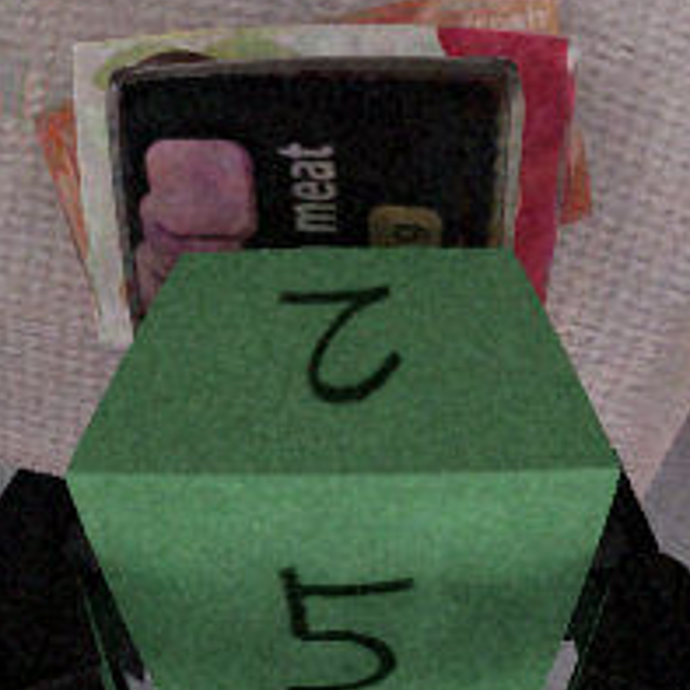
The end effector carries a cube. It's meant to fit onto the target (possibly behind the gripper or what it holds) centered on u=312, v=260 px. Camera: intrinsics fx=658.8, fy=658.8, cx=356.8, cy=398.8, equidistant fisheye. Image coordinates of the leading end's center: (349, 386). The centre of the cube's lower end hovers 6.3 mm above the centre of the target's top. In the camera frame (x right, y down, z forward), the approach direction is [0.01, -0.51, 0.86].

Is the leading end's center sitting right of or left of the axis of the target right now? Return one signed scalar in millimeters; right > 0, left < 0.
11.6
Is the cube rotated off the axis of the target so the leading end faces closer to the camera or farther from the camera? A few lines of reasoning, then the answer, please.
If it were straight, the cube would be seen about 29° from end-on
It's seen about 34° from end-on
Its tail end leans 34 - 29 = 5° farther from the camera, so its leading end points closer to the camera
Final answer: Closer
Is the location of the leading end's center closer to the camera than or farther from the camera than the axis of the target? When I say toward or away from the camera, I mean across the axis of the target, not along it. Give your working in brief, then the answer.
Leading end at (349, 386), target at (312, 260)
Gap along the axis ≈ 6.3 mm
Pushed straight on, it lands at (350, 373)
Its miss has a component of 108.3 px farther from the camera
Scale that way ≈ 3.99 px/mm
Offset = 108.3 / 3.99 = 27.1 mm
Final answer: Farther
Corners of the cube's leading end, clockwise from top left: (181, 252), (513, 246), (482, 492), (222, 495)
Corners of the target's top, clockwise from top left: (101, 99), (524, 88), (496, 411), (145, 410)
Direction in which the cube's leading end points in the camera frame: [0.00, -0.58, 0.82]
